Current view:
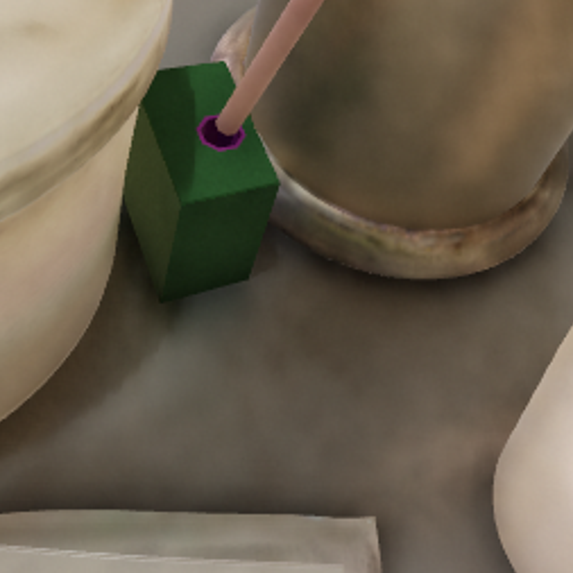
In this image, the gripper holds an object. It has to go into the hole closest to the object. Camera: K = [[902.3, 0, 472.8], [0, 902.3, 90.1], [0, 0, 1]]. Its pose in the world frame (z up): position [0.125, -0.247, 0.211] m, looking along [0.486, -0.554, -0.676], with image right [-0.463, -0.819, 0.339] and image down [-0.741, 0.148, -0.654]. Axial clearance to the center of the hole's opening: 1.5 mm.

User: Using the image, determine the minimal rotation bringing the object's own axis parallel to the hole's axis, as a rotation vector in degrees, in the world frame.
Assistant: [-5, 12, 0]
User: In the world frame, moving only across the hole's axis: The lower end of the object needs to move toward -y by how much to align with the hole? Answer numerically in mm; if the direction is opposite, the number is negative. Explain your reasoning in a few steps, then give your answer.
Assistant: Move to the right ≈ -1.0 mm, along [-0.48, -0.88, 0.00]
Move further from the camera ≈ -1.2 mm, along [0.88, -0.48, 0.00]
y: -1.0 × -0.88 + -1.2 × -0.48 = 1.5 mm
So: -1.5
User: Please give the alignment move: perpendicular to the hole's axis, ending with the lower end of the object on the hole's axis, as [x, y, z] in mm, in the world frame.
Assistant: [-0.6, 1.4, 0.0]
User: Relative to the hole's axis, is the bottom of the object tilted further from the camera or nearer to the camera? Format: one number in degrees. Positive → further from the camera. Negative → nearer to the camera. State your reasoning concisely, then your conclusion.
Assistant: Bottom at [227, 125]
30 mm back along its center line: [271, 56]
If it were straight, that would be at [249, 35]
The difference has a component of 13.4 px nearer to the camera
At about 3.36 px/mm, that's 13.4 / 3.36 = 4.0 mm
Its back end leans asin(4.0 / 30) = 8° that way, so its bottom points further from the camera
So: 8
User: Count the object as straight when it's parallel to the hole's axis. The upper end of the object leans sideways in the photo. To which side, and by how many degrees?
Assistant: Right, 10°
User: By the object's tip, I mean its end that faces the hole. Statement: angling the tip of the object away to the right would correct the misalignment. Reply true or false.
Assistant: true
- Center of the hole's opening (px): [221, 132]
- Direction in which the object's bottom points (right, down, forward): [-0.50, 0.50, 0.71]
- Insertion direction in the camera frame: [-0.34, 0.65, 0.68]
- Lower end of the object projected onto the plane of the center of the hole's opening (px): [226, 129]
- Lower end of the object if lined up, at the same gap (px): [222, 128]
